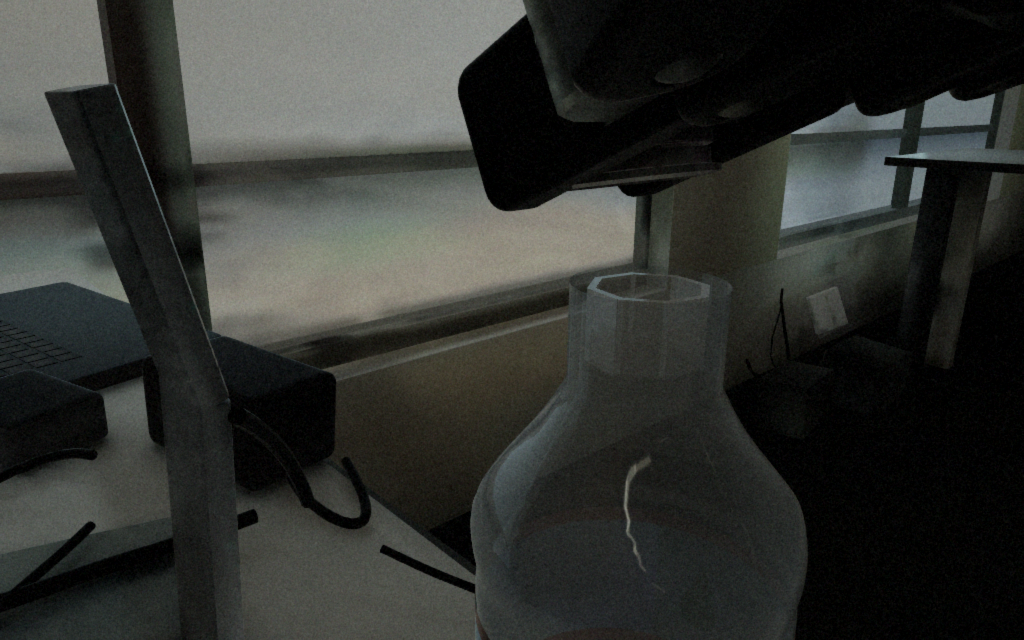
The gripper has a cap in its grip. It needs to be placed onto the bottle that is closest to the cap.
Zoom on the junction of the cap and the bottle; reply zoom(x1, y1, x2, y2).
zoom(400, 20, 790, 410)
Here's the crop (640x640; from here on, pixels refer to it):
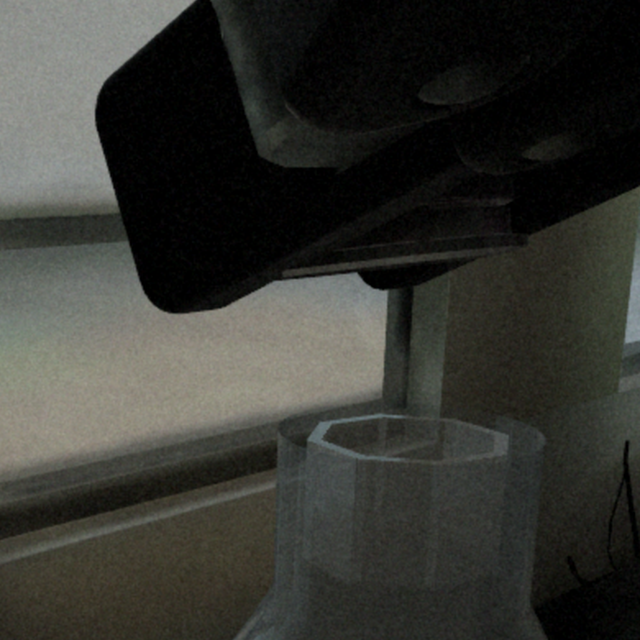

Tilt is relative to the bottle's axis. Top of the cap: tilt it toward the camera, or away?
Toward

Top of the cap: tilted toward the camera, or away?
Away

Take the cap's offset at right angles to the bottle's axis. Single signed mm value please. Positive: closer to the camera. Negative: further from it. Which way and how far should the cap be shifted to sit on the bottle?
-11.2

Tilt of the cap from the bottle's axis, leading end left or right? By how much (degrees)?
Right, 8°

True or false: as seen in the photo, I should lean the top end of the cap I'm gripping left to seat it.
False

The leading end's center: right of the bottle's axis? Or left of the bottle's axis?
Left

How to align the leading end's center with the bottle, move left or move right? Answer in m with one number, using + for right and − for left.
0.0044

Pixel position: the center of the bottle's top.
(408,437)

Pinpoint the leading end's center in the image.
(373,269)

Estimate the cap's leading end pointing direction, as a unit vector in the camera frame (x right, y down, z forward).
[0.11, 0.98, 0.15]

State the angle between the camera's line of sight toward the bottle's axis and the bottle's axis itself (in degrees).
76°

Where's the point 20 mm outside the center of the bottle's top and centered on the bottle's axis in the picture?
(421,242)

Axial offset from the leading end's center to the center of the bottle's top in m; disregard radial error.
0.0185 m

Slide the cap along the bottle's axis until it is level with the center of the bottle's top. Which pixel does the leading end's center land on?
(363,463)
